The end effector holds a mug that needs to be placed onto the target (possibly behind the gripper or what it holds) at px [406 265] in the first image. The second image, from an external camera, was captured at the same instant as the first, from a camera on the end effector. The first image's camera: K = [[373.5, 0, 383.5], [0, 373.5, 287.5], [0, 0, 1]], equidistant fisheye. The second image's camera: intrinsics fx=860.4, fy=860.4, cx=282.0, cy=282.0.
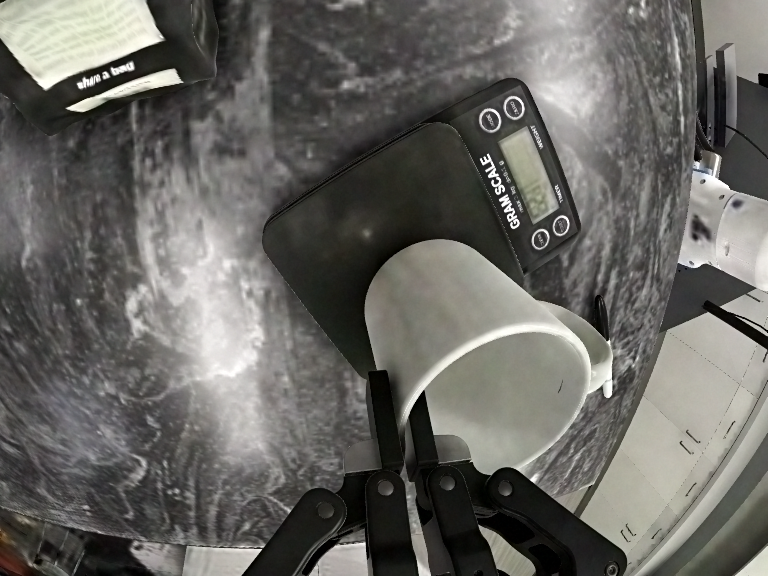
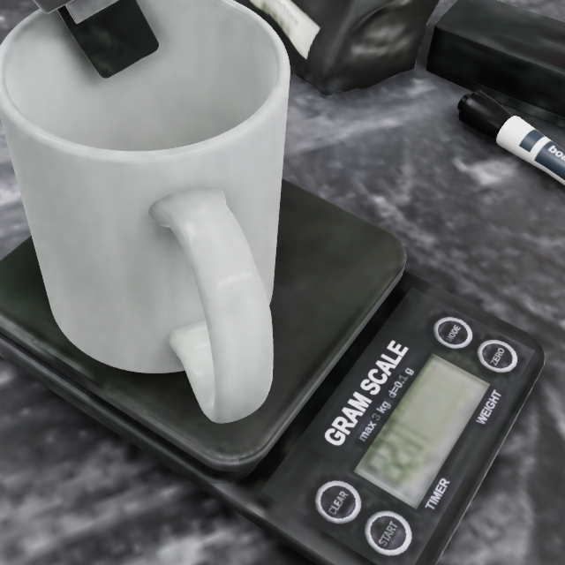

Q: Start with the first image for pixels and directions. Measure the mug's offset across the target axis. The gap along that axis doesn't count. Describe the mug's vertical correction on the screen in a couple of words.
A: Move it up

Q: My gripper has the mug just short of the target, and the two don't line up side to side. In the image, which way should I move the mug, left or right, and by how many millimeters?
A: Left, 12.8 mm

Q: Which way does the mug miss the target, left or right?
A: right

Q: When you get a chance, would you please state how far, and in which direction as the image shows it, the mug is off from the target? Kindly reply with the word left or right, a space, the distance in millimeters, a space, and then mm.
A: right 12.8 mm

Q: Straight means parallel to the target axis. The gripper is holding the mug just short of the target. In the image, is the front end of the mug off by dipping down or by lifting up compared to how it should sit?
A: up

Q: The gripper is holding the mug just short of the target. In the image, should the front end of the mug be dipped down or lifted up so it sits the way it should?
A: down

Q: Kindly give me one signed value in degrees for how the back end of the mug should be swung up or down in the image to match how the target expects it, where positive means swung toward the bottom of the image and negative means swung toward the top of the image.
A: -2°
